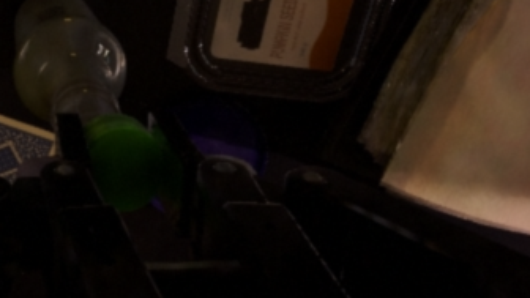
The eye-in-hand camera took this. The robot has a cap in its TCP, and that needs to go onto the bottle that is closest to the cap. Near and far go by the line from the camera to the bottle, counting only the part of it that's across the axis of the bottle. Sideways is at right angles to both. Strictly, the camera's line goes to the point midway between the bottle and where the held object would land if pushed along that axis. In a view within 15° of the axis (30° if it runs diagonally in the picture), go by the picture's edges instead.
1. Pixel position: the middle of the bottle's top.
[93, 138]
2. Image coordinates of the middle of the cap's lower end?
[112, 151]
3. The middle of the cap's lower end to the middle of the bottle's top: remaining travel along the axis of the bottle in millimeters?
4.7 mm
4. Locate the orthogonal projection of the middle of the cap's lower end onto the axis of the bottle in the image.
[95, 145]
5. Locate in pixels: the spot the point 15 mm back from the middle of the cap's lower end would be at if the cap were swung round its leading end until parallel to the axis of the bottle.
[122, 175]
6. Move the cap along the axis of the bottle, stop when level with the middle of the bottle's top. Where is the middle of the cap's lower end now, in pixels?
[110, 144]
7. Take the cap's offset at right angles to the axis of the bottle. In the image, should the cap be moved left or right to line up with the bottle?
Left
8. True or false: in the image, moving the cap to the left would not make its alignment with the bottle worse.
True
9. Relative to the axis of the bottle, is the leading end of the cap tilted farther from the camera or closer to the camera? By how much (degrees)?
Farther, 8°
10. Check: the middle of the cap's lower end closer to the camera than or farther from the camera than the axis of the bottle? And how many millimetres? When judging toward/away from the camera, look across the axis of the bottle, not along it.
Farther, 4.2 mm
